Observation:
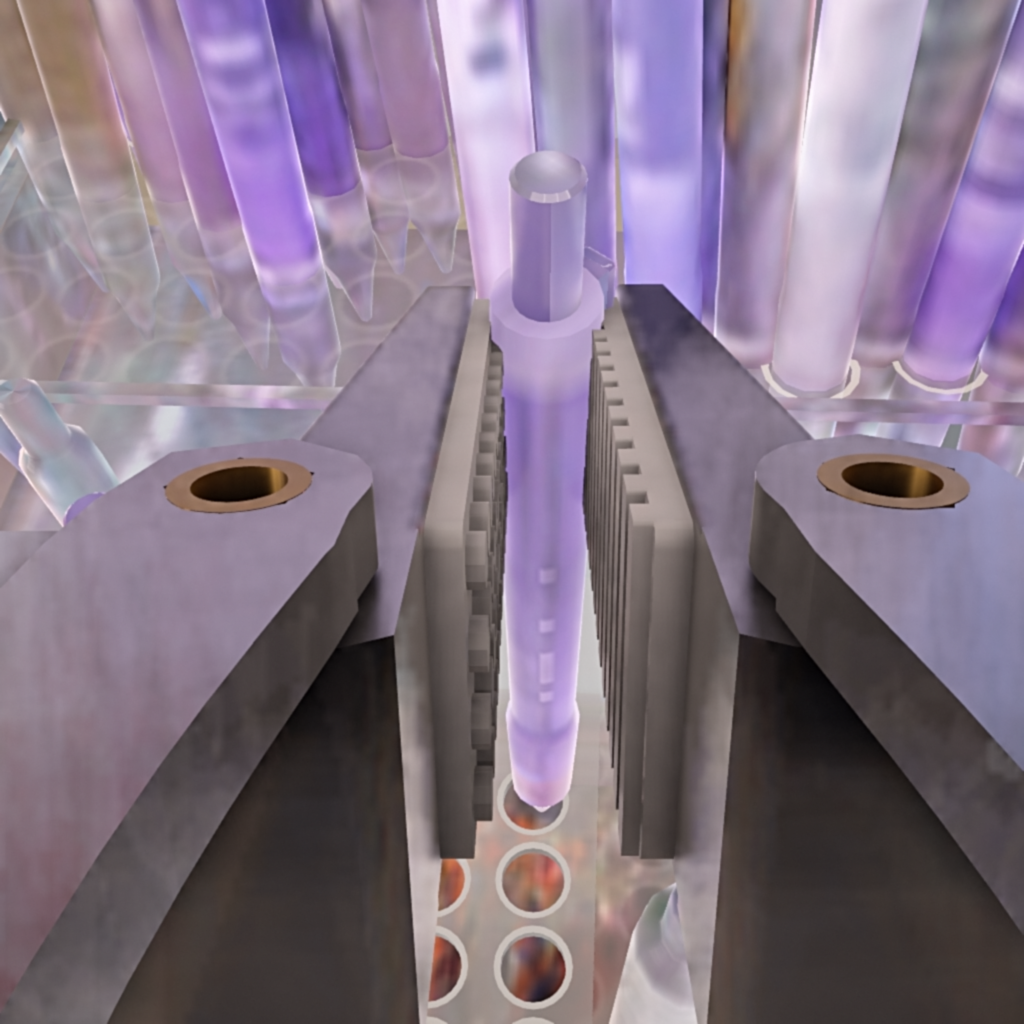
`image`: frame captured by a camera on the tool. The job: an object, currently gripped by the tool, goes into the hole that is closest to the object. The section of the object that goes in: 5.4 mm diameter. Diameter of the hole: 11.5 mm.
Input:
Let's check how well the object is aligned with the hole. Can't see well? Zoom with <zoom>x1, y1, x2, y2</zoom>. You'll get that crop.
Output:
<zoom>480, 740, 620, 880</zoom>
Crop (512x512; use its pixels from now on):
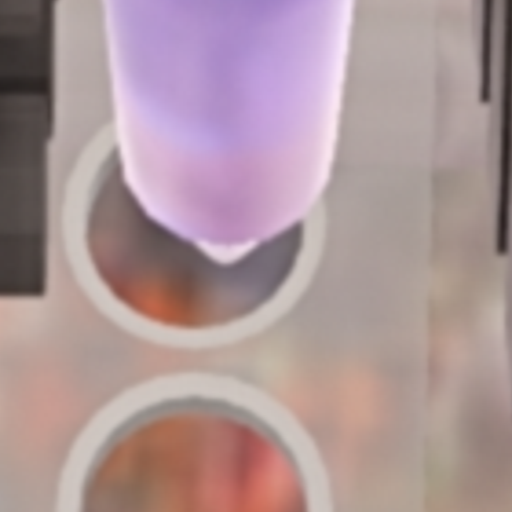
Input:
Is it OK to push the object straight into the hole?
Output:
Yes. It's lined up and straight, so guide it straight in.
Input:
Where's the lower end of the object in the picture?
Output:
(225, 250)
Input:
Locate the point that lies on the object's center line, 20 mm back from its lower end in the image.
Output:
(226, 111)
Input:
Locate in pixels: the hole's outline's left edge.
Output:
(83, 221)
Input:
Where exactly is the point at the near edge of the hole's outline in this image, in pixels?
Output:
(197, 327)
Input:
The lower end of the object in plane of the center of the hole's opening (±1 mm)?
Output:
yes
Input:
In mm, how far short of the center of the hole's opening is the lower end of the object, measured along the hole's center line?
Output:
0.7 mm
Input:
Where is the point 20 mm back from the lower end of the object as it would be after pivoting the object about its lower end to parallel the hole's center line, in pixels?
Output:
(221, 101)
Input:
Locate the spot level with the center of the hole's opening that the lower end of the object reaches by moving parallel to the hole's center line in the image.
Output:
(225, 255)
